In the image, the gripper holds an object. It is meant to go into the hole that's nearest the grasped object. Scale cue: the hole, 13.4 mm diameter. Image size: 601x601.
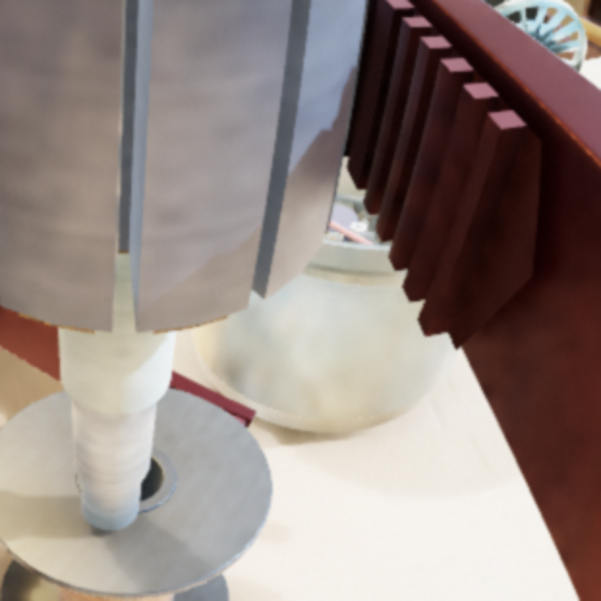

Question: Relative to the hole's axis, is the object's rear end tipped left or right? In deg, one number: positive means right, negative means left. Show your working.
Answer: Leading end at (109, 510)
50 mm back along its center line: (116, 351)
If it were straight, that would be at (120, 331)
The difference has a component of 2.1 px left
At about 7.45 px/mm, that's 2.1 / 7.45 = 0.3 mm
Its rear end leans asin(0.3 / 50) = 0° that way
So: 0

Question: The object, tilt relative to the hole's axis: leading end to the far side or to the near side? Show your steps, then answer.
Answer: Leading end at (109, 510)
50 mm back along its center line: (116, 351)
If it were straight, that would be at (120, 331)
The difference has a component of 20.0 px to the near side
At about 4.79 px/mm, that's 20.0 / 4.79 = 4.2 mm
Its rear end leans asin(4.2 / 50) = 5° that way, so its leading end points to the far side
So: Far side

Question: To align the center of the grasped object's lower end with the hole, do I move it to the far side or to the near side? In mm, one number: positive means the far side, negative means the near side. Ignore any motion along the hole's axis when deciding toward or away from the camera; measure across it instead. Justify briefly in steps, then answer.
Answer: Leading end at (109, 510), hole at (126, 475)
Gap along the axis ≈ 1.5 mm
Pushed straight in, it lands at (109, 514)
Its miss has a component of 39.3 px to the near side
Scale that way ≈ 3.99 px/mm
Offset = 39.3 / 3.99 = 9.8 mm
So: 9.8
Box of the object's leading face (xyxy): [81, 489, 138, 532]
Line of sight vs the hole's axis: 35°
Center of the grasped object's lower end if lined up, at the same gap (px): (126, 471)
